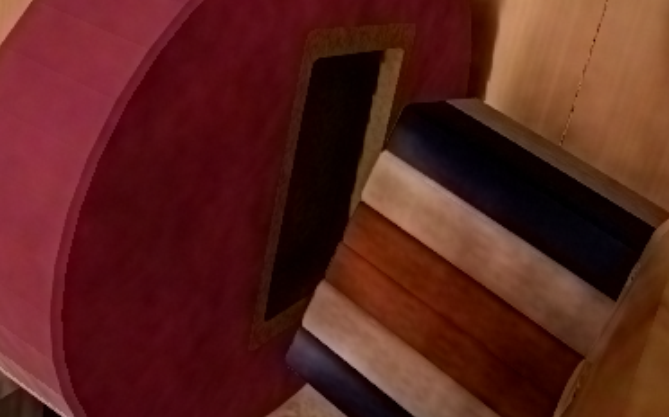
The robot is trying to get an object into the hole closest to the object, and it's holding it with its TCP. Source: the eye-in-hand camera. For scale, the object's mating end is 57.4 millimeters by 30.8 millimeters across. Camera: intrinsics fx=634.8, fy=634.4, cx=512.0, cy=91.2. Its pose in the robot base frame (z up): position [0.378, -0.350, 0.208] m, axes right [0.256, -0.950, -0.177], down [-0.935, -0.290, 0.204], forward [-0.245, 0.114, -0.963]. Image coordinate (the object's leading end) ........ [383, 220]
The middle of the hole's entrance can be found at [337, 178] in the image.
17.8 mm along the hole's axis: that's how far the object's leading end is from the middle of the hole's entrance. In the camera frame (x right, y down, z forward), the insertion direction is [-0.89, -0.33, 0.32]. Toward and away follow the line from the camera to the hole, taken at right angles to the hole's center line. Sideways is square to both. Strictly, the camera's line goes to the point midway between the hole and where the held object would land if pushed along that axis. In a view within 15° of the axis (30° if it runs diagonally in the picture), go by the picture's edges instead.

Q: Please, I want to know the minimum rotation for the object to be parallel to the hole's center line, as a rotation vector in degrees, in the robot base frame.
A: [2, 2, 9]
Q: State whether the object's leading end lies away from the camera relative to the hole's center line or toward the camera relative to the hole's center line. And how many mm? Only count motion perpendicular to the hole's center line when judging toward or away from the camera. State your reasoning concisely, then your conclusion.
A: Leading end at [383, 220], hole at [337, 178]
Gap along the axis ≈ 17.8 mm
Pushed straight in, it lands at [314, 187]
Its miss has a component of 16.2 px toward the camera
Scale that way ≈ 2.37 px/mm
Offset = 16.2 / 2.37 = 6.8 mm
Answer: 6.8 mm toward
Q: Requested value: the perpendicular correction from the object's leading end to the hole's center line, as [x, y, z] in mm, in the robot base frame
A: [0.0, -1.7, -7.7]
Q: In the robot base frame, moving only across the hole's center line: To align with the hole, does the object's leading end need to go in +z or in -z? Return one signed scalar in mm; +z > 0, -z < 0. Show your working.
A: Move down in the image ≈ -4.0 mm, along [-0.87, 0.11, 0.49]
Move away from the camera ≈ 6.8 mm, along [-0.50, -0.19, -0.85]
z: -4.0 × 0.49 + 6.8 × -0.85 = -7.7 mm
Answer: -7.7
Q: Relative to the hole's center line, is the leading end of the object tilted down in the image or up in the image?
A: Up
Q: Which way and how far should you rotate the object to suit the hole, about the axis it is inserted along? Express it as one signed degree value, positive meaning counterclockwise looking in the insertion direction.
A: +6°
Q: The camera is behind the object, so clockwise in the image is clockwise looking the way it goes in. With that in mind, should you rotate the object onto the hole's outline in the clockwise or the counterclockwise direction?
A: Rotate it in the counterclockwise direction.
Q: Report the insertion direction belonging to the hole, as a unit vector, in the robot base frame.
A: [0.00, 0.98, -0.22]
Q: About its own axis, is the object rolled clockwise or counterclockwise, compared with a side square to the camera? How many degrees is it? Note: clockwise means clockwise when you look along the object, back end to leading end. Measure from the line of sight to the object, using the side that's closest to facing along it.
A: 29° counterclockwise
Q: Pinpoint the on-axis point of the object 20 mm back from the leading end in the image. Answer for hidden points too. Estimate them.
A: [461, 277]
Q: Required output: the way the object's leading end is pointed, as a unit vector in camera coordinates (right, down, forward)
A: [-0.82, -0.48, 0.31]
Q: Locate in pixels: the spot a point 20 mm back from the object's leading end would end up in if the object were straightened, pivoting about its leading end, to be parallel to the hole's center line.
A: [468, 261]
